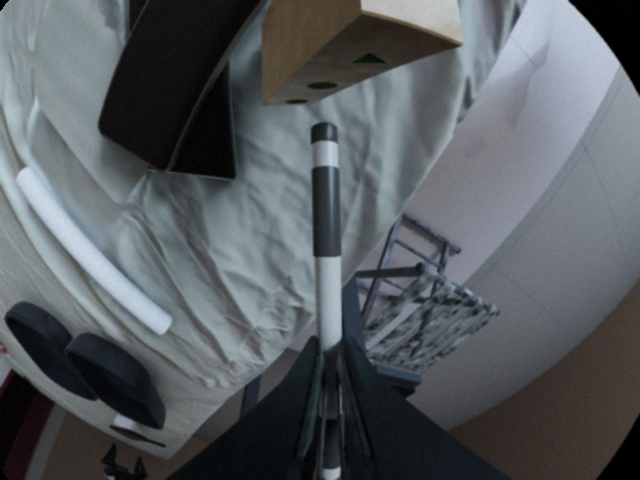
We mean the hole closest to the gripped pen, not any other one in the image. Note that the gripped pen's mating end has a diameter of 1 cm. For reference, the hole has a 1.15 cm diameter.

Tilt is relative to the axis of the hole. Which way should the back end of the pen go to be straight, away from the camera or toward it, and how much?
Away from the camera, 19 degrees.
